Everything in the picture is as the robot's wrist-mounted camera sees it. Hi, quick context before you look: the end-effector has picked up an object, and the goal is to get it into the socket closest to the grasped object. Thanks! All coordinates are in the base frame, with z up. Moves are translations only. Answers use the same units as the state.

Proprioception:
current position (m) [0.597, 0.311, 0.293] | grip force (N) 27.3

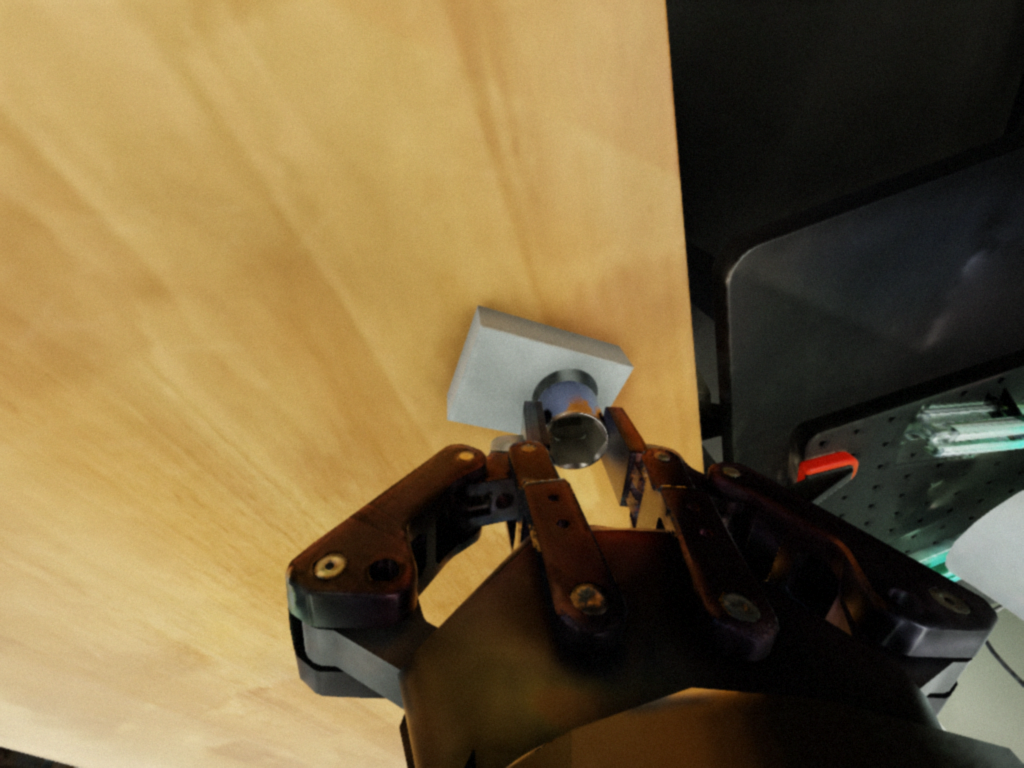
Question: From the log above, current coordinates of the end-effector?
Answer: [0.597, 0.311, 0.293]
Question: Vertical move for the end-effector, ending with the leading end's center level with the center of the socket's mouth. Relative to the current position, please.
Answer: [0.000, 0.000, -0.005]
